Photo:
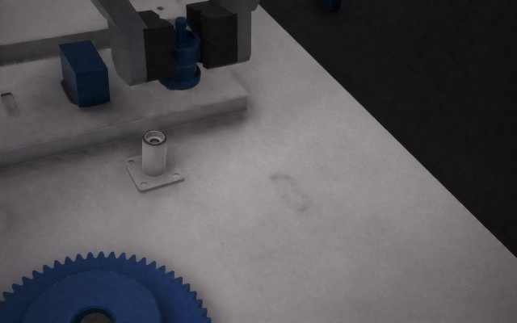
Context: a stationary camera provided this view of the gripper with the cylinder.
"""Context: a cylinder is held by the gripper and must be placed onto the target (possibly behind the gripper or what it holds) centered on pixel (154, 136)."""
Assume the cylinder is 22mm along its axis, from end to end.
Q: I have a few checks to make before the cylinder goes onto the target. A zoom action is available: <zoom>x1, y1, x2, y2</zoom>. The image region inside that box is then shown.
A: <zoom>80, 10, 270, 200</zoom>
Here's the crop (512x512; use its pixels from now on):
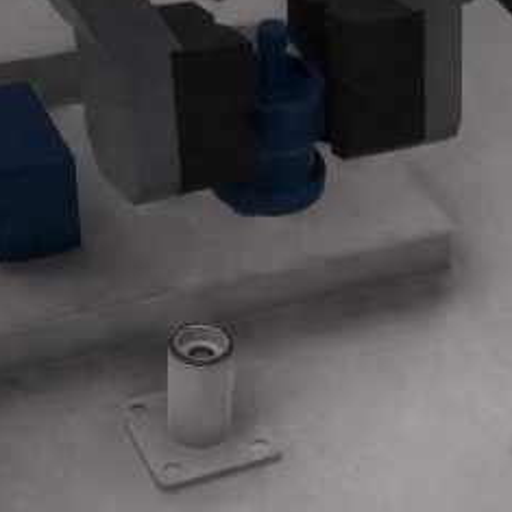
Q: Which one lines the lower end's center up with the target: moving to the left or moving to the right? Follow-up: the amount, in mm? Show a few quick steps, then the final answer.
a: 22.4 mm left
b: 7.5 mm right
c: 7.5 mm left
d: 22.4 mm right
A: Lower end at (266, 184), target at (201, 341)
Gap along the axis ≈ 20.8 mm
Pushed straight on, it lands at (260, 313)
Its miss has a component of 58.2 px to the right
Scale that way ≈ 7.74 px/mm
Offset = 58.2 / 7.74 = 7.5 mm
Final answer: c
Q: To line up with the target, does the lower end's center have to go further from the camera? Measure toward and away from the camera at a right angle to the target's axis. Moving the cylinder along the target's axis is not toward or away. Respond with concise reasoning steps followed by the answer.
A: Lower end at (266, 184), target at (201, 341)
Gap along the axis ≈ 20.8 mm
Pushed straight on, it lands at (260, 313)
Its miss has a component of 31.3 px further from the camera
Scale that way ≈ 4.93 px/mm
Offset = 31.3 / 4.93 = 6.3 mm
Final answer: no
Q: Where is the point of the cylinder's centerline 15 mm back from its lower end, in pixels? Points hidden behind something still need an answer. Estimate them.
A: (271, 79)
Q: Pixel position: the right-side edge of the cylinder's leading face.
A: (325, 187)
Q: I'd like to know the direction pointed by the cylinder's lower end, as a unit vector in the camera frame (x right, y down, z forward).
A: [-0.13, 0.73, 0.67]
